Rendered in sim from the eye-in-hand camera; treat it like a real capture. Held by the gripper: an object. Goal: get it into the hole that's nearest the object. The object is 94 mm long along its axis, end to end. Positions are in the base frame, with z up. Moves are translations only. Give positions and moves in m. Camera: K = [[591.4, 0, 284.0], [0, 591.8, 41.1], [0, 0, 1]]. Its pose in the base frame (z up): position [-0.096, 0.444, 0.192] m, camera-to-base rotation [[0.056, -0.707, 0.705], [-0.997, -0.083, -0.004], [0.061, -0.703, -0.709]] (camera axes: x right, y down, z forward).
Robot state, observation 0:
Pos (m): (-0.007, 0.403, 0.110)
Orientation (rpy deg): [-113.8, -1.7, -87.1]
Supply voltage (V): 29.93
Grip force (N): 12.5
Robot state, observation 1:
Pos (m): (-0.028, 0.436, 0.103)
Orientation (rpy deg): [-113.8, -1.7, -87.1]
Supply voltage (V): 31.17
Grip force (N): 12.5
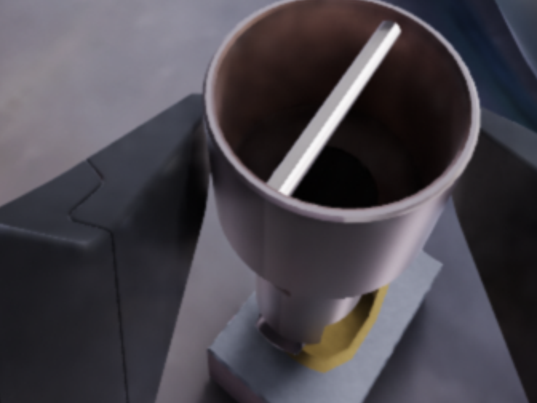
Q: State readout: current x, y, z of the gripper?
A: (-0.028, 0.436, 0.103)
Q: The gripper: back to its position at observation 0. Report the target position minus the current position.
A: (0.021, -0.033, 0.007)
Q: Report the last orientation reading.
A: [-113.8, -1.7, -87.1]
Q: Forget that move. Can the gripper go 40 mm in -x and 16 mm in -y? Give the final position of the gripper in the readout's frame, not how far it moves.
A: (-0.068, 0.420, 0.103)
